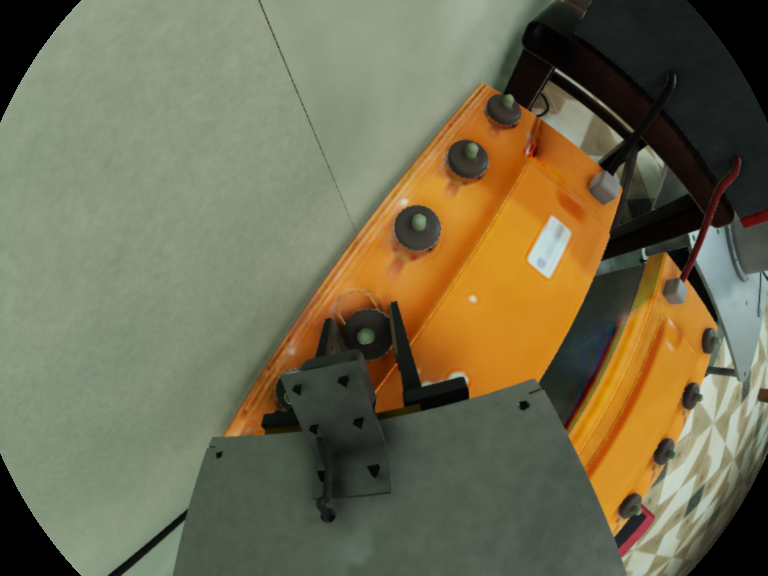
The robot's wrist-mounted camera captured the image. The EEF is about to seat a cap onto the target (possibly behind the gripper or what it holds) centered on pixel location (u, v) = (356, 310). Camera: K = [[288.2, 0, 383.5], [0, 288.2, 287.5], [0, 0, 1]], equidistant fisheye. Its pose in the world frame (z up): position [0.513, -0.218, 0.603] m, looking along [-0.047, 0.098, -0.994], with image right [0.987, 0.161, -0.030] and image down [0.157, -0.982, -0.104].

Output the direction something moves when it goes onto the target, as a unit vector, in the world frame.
[0.00, 0.00, -1.00]
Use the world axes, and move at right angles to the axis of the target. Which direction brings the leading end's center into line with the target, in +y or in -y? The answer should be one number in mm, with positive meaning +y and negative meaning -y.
15
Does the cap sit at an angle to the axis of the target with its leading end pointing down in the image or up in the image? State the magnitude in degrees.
up, 2°
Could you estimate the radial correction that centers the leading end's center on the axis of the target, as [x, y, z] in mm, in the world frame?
[-12.2, 14.5, 0.0]
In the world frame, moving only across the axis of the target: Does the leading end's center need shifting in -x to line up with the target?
yes
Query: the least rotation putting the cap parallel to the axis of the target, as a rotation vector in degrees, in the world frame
[-3, 4, 0]
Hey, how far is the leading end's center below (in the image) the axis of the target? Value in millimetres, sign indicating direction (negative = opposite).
16
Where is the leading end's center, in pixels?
[369, 333]
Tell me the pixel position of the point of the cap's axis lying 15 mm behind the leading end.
[366, 336]
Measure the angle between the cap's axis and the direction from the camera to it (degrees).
10°
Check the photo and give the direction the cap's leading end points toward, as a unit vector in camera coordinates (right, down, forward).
[0.10, 0.07, 0.99]
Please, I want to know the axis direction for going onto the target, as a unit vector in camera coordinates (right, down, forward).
[0.03, 0.10, 0.99]
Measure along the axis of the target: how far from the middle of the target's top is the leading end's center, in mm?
Hard to tell when looking along the axis: roughly 0 to 9 mm. A look from the side would help.
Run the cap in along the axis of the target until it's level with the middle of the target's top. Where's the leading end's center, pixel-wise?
[370, 333]
